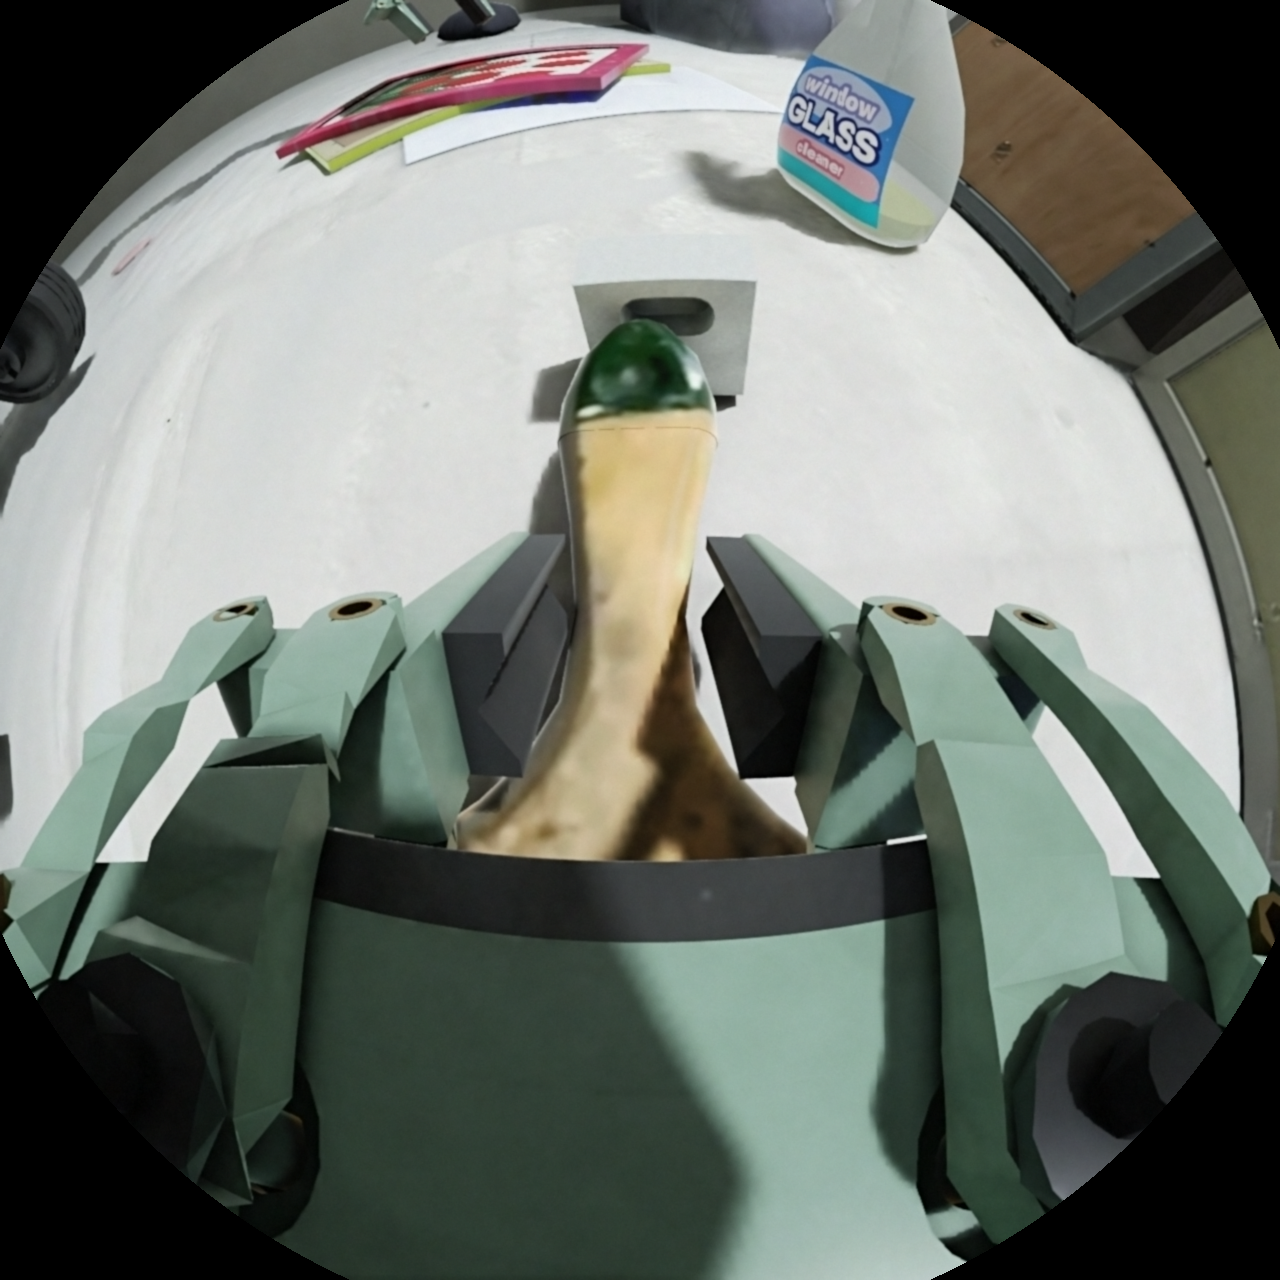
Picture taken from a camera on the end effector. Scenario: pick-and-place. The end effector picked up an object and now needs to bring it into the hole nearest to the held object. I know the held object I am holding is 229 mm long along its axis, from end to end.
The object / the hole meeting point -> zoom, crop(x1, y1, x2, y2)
crop(430, 150, 870, 590)
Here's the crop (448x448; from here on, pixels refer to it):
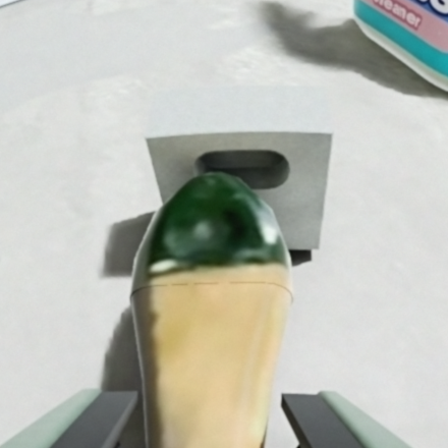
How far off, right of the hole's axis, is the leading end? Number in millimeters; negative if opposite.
-7
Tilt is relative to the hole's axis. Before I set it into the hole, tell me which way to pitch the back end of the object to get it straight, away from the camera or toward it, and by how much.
Toward the camera by 3°
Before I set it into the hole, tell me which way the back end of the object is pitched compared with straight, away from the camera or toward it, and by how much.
Away from the camera by 3°
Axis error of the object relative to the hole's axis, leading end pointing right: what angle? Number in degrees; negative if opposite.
-1
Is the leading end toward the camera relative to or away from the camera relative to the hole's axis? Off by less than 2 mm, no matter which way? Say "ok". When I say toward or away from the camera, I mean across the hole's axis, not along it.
ok
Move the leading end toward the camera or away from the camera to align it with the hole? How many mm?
Toward, 1 mm
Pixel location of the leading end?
(215, 176)
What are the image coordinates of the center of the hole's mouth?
(241, 170)
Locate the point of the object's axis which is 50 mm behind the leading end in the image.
(209, 333)
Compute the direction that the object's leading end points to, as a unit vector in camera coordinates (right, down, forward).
[0.03, -0.99, 0.15]
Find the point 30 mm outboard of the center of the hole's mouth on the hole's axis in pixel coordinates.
(240, 250)
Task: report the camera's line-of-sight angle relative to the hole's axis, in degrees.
40°
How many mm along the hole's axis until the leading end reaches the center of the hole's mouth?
1 mm
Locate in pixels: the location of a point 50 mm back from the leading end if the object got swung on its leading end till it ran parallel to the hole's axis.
(206, 327)
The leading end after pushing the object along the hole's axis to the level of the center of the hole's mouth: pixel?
(215, 173)
